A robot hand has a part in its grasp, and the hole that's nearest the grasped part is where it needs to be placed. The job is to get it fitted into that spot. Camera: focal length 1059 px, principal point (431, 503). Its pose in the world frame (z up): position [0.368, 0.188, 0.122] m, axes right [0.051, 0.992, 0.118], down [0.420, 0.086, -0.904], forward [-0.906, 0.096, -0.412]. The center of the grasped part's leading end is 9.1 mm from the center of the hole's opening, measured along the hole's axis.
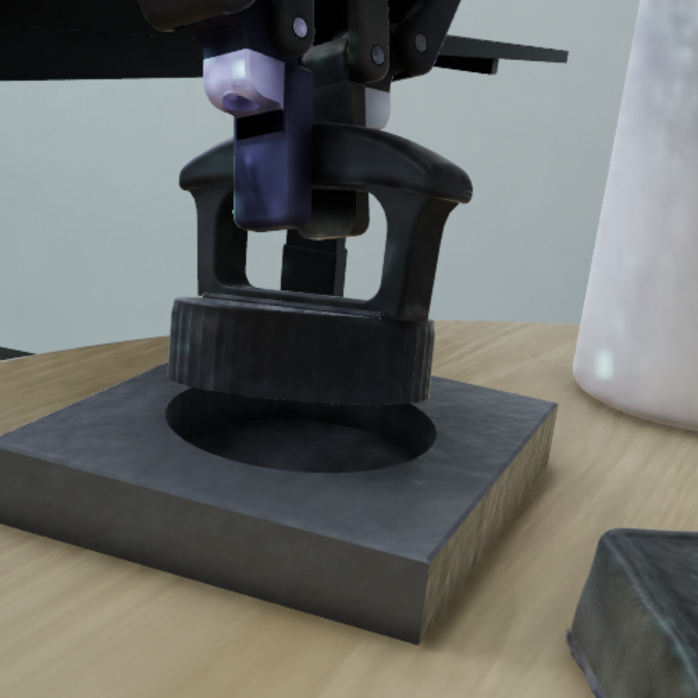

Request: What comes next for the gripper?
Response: Swing the part's back end 13° toward the camera, pivoting on its lower end. Move the part 1 mm right. Then slide it straight in.

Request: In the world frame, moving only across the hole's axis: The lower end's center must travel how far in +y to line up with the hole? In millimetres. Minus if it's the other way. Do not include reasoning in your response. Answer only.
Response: 1

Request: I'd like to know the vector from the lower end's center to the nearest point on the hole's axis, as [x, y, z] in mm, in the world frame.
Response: [-1.0, 1.4, 0.0]

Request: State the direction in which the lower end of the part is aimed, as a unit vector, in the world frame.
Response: [0.22, 0.02, -0.97]

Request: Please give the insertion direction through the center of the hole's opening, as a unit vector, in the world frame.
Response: [0.00, 0.00, -1.00]
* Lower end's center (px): (300, 387)
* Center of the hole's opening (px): (303, 418)
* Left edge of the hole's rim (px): (166, 407)
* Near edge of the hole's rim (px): (299, 472)
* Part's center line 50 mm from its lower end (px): (312, 193)
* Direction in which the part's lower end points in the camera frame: [-0.09, 0.98, 0.20]
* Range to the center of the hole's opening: 29.0 cm
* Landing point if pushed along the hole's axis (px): (298, 419)
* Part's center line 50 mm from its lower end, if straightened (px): (314, 195)
